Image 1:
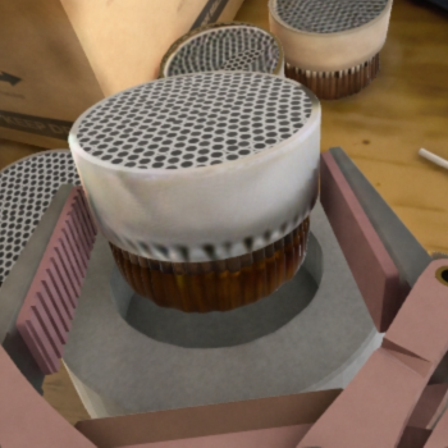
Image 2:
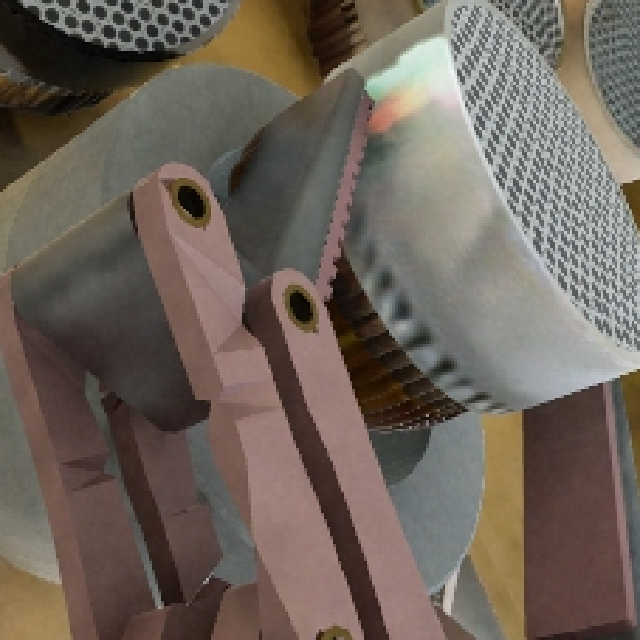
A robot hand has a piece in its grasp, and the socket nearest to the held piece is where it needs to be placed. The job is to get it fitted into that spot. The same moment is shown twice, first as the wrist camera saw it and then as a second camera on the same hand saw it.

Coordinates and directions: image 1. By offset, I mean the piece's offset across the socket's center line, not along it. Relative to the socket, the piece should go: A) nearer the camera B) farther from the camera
A
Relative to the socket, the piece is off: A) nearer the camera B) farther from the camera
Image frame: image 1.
B
